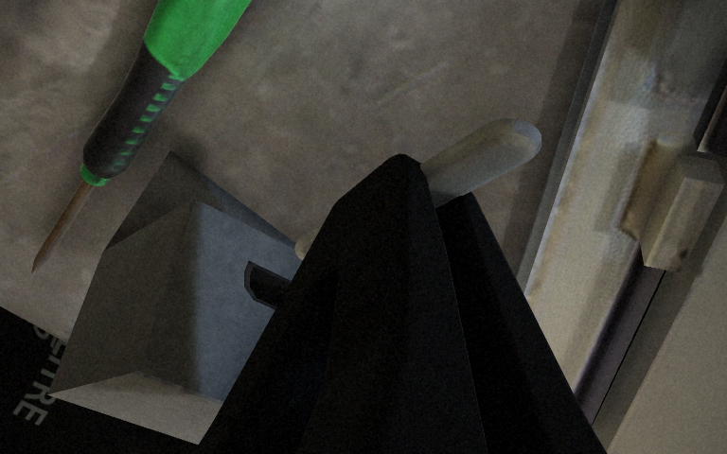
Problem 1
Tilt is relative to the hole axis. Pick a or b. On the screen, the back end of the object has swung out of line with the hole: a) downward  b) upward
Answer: b
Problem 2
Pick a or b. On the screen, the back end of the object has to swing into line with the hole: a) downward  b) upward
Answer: a
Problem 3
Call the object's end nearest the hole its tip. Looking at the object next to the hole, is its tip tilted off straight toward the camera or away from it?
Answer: Its tip is tilted off away from the camera.
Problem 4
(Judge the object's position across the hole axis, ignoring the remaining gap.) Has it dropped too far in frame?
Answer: No
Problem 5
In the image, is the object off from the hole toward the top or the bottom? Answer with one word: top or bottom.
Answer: top
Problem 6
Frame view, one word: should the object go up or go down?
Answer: down
